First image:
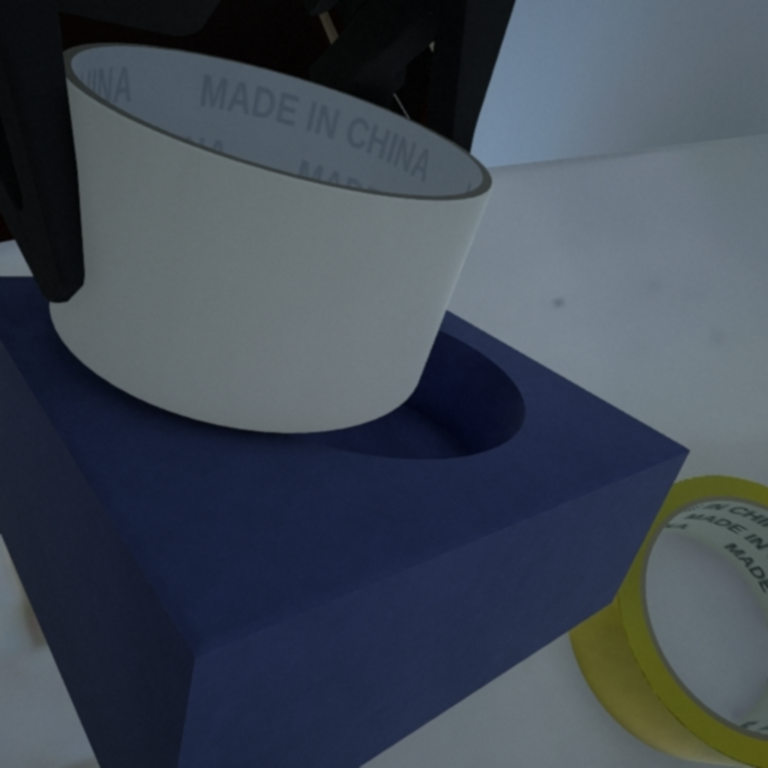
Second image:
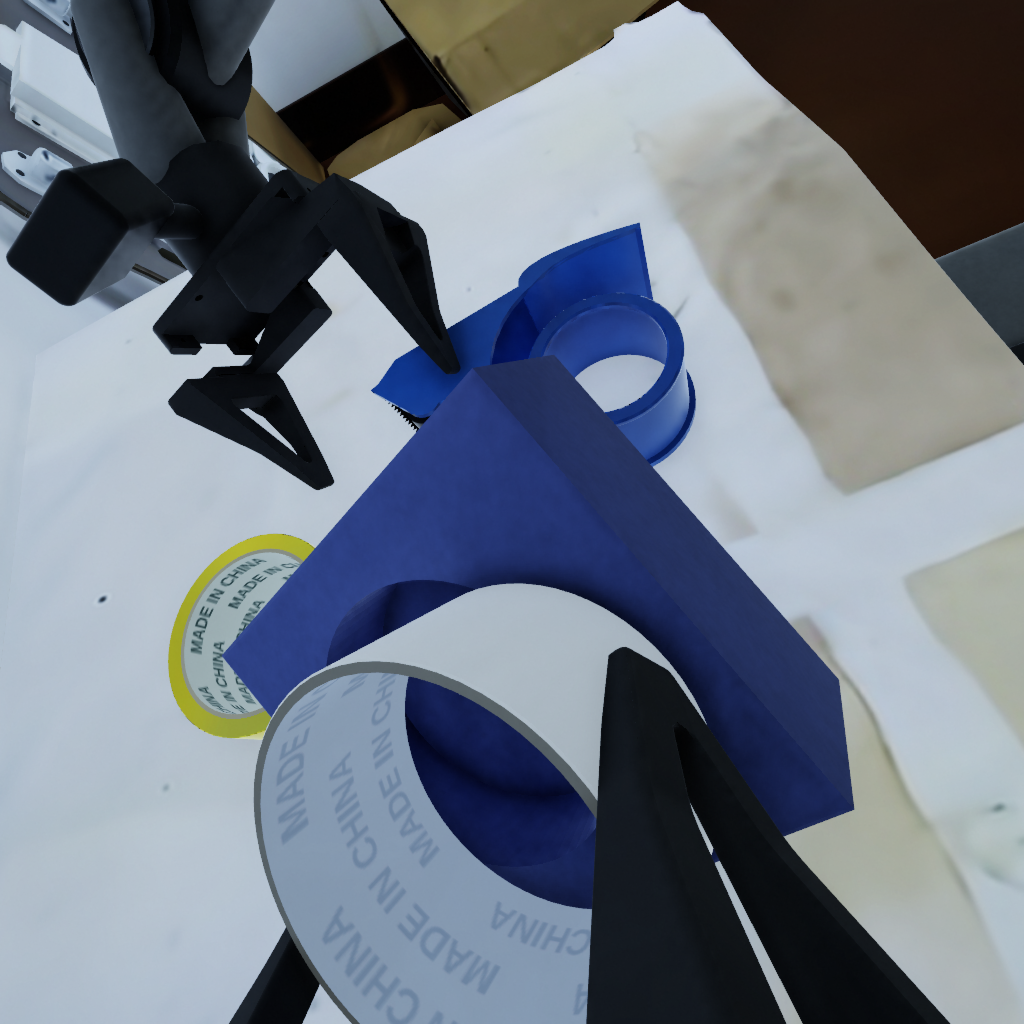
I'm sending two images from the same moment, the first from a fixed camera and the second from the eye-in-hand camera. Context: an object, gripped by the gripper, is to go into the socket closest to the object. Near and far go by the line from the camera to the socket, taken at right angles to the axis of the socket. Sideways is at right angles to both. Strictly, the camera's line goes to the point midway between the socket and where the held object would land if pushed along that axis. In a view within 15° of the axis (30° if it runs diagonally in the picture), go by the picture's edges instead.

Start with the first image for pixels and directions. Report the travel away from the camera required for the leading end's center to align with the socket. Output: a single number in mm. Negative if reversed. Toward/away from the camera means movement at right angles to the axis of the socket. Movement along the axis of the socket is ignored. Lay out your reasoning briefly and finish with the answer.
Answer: The first image: leading end at (250, 318), socket at (356, 360)
The second image: leading end at (538, 753), socket at (455, 730)
Let g be the gap along the axis, d the offset away from the first image's camera, and s the offset to the right in the first image
s ≈ -25.7 mm
In the first image it looks 3.4 mm out along the axis: 0.92 g + 0.39 d + 0.04 s = 3.4
In the second image it looks 18.0 mm across the axis (right is positive): 0.65 d - 0.76 s = 18.0
Solving: g = 5.8 mm, d = -2.4 mm
=> 2.4
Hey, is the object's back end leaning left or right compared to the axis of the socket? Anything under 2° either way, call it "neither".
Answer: Right
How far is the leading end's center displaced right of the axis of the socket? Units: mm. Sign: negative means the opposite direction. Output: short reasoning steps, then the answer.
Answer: Leading end at (250, 318), socket at (356, 360)
Gap along the axis ≈ 5.7 mm
Pushed straight in, it lands at (246, 341)
Its miss has a component of 111.3 px left
Scale that way ≈ 4.33 px/mm
Offset = 111.3 / 4.33 = 25.7 mm
=> -25.7
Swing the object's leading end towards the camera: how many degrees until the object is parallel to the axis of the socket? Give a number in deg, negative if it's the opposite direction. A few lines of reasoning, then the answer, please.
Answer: Leading end at (250, 318)
30 mm back along its center line: (277, 190)
If it were straight, that would be at (272, 184)
The difference has a component of 3.6 px towards the camera
At about 1.01 px/mm, that's 3.6 / 1.01 = 3.6 mm
Its back end leans asin(3.6 / 30) = 7° that way, so its leading end points away from the camera
=> 7
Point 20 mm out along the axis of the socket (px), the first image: (375, 280)
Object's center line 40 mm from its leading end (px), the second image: (440, 871)
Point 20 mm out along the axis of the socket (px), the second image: (412, 782)
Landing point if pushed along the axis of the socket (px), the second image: (547, 738)
